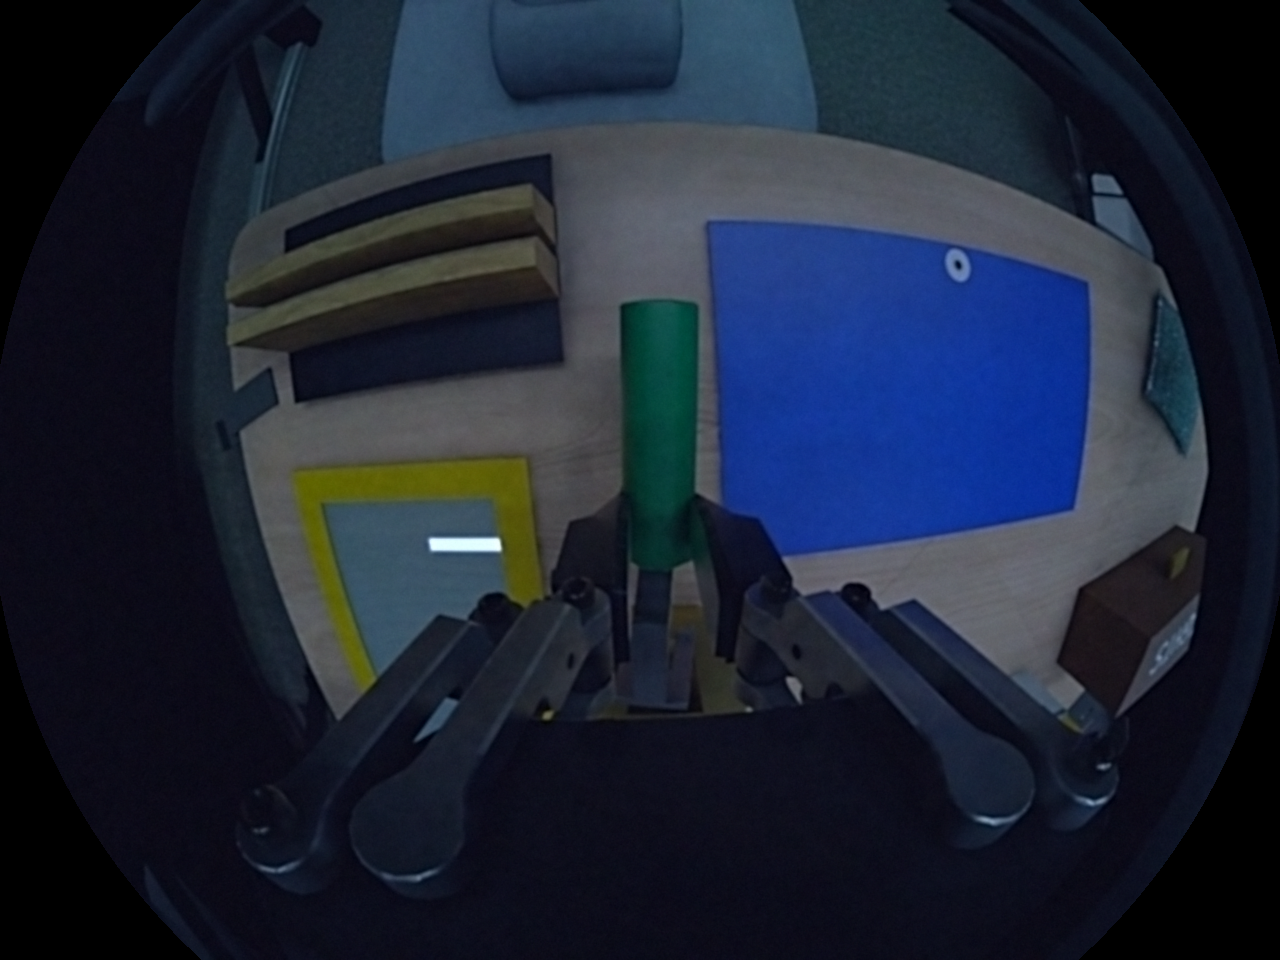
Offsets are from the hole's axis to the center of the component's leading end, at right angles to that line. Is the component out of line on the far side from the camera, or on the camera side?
On the camera side, 3 mm.
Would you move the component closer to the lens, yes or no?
No
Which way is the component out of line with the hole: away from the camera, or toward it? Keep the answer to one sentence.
It is out of line toward the camera.
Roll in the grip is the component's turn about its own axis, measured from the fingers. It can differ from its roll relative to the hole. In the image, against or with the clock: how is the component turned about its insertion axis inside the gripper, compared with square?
with the clock
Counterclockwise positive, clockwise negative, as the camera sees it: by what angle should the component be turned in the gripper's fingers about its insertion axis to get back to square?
9°
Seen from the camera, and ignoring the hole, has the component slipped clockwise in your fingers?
Yes
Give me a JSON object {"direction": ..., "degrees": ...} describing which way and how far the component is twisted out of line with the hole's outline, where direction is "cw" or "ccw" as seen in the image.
{"direction": "cw", "degrees": 9}
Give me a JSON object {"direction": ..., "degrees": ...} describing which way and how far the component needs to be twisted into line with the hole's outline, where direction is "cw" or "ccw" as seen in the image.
{"direction": "ccw", "degrees": 9}
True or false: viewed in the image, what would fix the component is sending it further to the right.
True
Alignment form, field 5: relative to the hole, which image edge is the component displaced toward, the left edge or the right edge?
Left edge
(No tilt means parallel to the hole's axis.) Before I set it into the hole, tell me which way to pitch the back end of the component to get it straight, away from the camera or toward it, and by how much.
Away from the camera by 2°
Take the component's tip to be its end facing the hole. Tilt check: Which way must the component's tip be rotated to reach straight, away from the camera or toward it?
The tip must be rotated 2° toward the camera.
